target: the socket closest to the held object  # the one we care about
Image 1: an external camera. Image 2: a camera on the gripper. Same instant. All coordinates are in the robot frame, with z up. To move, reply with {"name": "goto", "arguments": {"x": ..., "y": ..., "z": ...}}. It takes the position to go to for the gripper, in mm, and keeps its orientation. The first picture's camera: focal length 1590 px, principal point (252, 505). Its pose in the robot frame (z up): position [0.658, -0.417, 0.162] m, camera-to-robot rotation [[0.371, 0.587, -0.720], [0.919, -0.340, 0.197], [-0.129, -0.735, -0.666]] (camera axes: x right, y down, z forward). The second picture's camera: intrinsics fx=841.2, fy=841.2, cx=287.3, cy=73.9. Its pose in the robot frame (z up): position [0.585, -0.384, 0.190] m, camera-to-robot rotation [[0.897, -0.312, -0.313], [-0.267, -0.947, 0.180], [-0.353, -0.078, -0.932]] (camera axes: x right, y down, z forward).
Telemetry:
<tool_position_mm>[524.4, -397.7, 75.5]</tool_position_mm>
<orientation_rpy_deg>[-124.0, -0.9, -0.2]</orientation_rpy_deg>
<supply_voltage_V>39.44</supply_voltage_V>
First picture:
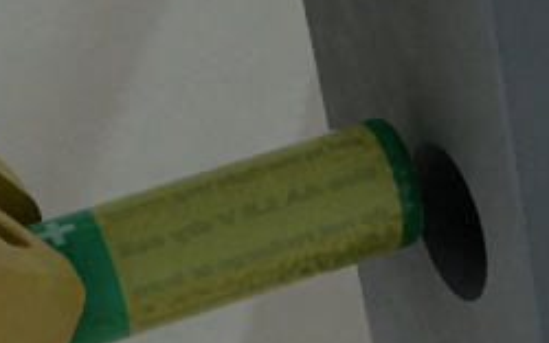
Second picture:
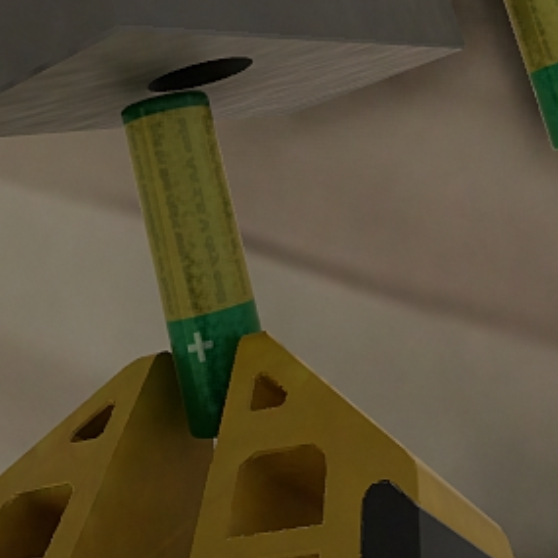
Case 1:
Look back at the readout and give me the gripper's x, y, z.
[524.4, -397.7, 75.5]
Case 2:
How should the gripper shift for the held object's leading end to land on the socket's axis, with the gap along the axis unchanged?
{"name": "goto", "arguments": {"x": 530.2, "y": -397.7, "z": 72.6}}
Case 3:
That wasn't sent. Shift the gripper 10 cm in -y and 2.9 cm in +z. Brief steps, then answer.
Now at [524.4, -397.7, 75.5]
Move by [0.0, -100.0, 29.0]
x: 524.4 + 0.0 = 524.4
y: -397.7 - 100.0 = -497.7
z: 75.5 + 29.0 = 104.5
So: {"name": "goto", "arguments": {"x": 524.4, "y": -497.7, "z": 104.5}}
